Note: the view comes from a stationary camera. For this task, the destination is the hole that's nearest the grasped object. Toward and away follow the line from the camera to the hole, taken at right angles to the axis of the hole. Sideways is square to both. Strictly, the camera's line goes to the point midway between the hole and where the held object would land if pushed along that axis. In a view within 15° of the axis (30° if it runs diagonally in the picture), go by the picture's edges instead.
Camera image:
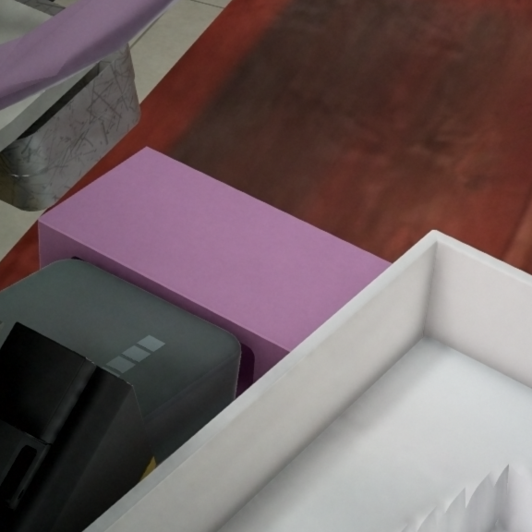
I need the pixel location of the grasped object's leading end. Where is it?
[156, 325]

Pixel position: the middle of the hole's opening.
[159, 330]

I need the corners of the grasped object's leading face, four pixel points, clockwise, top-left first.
[79, 255], [243, 335], [234, 397], [75, 315]

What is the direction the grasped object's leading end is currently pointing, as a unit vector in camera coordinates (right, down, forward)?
[0.53, -0.37, 0.76]

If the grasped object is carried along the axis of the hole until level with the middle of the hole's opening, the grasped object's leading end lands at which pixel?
[159, 322]

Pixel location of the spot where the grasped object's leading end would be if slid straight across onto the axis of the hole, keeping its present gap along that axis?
[155, 333]

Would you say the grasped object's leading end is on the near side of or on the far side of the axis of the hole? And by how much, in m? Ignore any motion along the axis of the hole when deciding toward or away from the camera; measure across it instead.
Near side, 0.003 m

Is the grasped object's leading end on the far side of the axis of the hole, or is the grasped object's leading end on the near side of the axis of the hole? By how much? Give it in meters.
Near side, 0.003 m

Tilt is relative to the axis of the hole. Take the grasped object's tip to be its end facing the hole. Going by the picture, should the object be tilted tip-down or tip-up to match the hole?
tip-up

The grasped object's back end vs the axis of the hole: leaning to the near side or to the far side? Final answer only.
Near side

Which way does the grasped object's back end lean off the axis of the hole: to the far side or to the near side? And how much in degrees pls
Near side, 6°

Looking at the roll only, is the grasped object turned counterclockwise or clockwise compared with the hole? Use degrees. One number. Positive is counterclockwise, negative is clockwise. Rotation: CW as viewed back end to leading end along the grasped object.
1
